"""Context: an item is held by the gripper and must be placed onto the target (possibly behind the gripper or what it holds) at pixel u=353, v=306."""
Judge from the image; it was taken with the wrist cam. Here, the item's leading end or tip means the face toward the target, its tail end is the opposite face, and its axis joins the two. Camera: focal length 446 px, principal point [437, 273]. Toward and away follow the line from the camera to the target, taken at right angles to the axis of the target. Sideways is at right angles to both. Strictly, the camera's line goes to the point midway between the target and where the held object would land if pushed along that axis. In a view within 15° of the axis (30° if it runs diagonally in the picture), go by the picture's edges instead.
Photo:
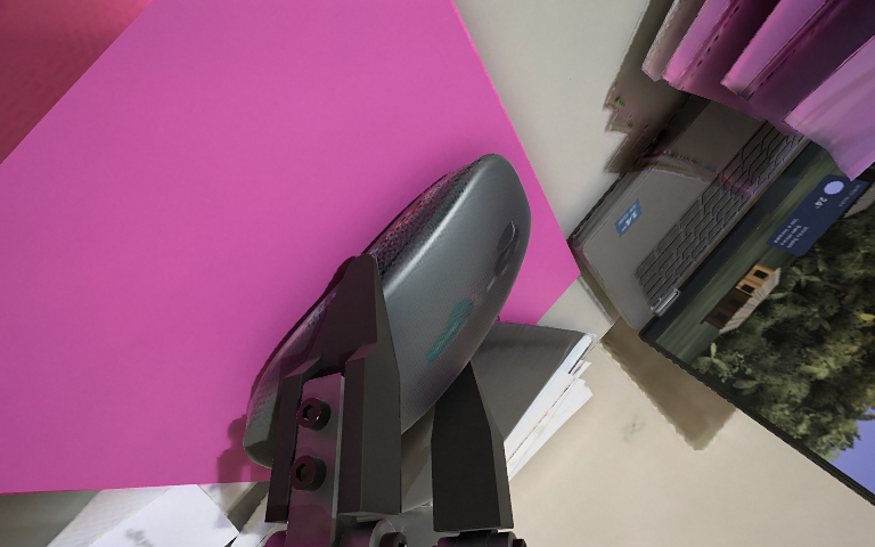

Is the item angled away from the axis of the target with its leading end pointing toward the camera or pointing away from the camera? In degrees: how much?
away, 6 degrees
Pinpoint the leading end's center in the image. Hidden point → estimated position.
[395, 304]
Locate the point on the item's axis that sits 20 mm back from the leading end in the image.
[434, 339]
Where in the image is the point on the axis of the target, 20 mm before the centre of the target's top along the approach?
[388, 347]
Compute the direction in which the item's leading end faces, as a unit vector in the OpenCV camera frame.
[-0.62, -0.46, 0.63]
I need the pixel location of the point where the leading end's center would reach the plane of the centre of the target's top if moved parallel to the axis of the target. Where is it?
[380, 288]
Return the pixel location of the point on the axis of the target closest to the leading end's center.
[368, 323]
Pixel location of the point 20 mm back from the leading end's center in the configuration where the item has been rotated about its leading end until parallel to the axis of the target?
[434, 345]
